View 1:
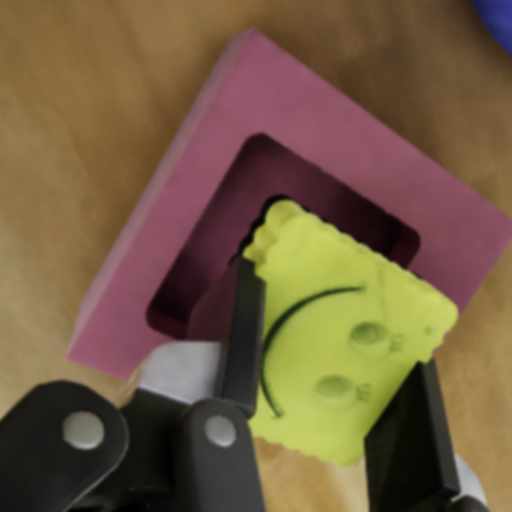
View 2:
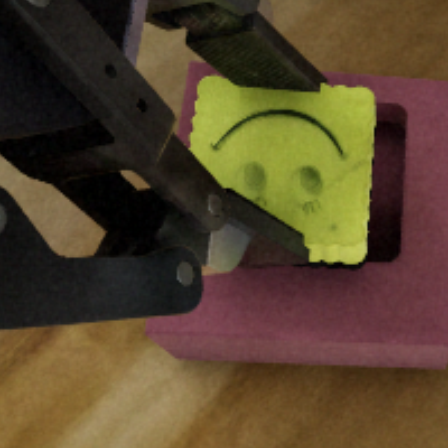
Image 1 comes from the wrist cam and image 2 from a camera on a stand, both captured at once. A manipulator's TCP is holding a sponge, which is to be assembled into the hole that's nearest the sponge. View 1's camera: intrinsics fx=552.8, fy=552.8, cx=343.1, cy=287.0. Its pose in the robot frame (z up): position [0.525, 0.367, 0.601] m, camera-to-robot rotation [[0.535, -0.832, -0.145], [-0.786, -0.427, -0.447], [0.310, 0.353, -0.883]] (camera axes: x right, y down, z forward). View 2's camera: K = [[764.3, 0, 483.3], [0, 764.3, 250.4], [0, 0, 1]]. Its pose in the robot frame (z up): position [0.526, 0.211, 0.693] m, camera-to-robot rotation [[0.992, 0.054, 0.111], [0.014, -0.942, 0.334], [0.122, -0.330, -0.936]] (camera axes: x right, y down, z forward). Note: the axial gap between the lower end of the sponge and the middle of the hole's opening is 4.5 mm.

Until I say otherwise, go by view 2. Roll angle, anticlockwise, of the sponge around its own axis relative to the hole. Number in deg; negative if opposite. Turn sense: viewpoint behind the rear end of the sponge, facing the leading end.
0
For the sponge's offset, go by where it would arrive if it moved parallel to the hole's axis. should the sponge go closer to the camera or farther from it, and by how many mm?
farther from the camera, 4.8 mm
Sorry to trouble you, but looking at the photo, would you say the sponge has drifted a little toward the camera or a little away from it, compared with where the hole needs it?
toward
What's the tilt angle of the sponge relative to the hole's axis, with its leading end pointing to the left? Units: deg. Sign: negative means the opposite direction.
0
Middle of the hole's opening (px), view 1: [290, 278]
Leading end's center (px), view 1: [303, 318]
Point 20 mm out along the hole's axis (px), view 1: [310, 307]
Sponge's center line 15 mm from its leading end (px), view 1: [319, 344]
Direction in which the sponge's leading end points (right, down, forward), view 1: [-0.32, -0.36, 0.88]
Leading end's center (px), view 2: [288, 189]
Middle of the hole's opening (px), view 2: [315, 175]
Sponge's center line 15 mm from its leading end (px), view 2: [282, 168]
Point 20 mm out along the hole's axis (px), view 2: [309, 146]
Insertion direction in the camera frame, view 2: [-0.12, 0.33, 0.94]
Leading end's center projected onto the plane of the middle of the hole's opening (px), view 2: [290, 194]
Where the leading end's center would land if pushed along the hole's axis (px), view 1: [299, 311]
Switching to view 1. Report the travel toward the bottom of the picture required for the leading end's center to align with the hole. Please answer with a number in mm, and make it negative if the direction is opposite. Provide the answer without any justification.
-9.9
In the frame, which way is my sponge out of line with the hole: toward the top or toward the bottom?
bottom
